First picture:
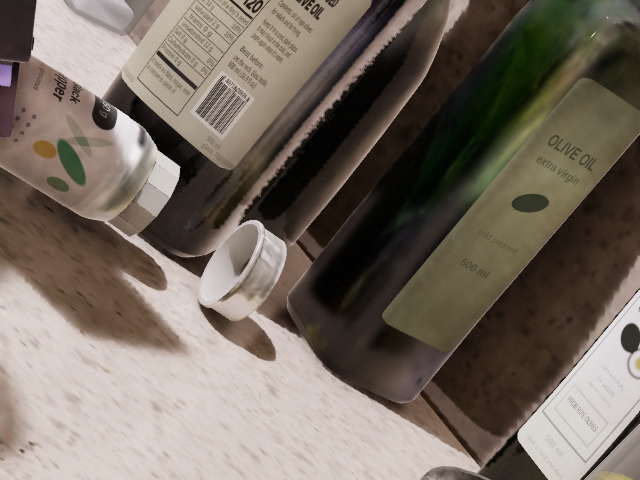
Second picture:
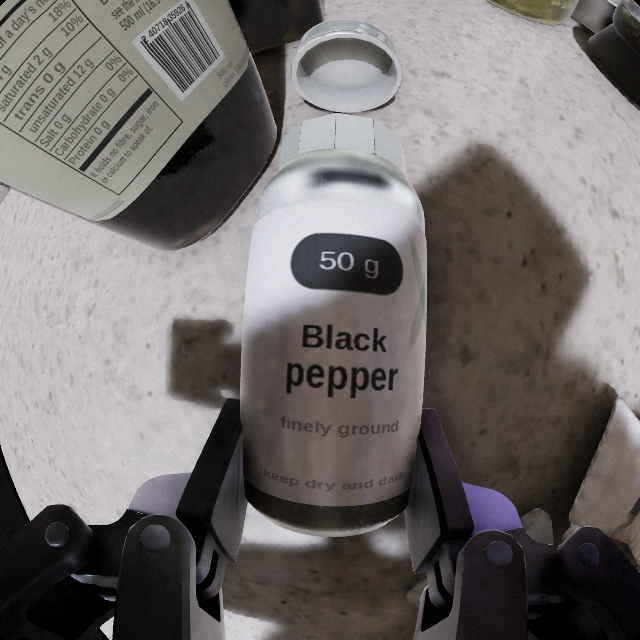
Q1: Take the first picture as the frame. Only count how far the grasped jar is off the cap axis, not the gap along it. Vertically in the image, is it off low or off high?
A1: High

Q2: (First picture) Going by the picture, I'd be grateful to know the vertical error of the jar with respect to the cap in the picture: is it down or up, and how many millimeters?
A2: Up, 2.7 mm

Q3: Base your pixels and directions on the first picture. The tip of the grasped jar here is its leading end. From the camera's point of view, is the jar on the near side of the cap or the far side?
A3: The far side.
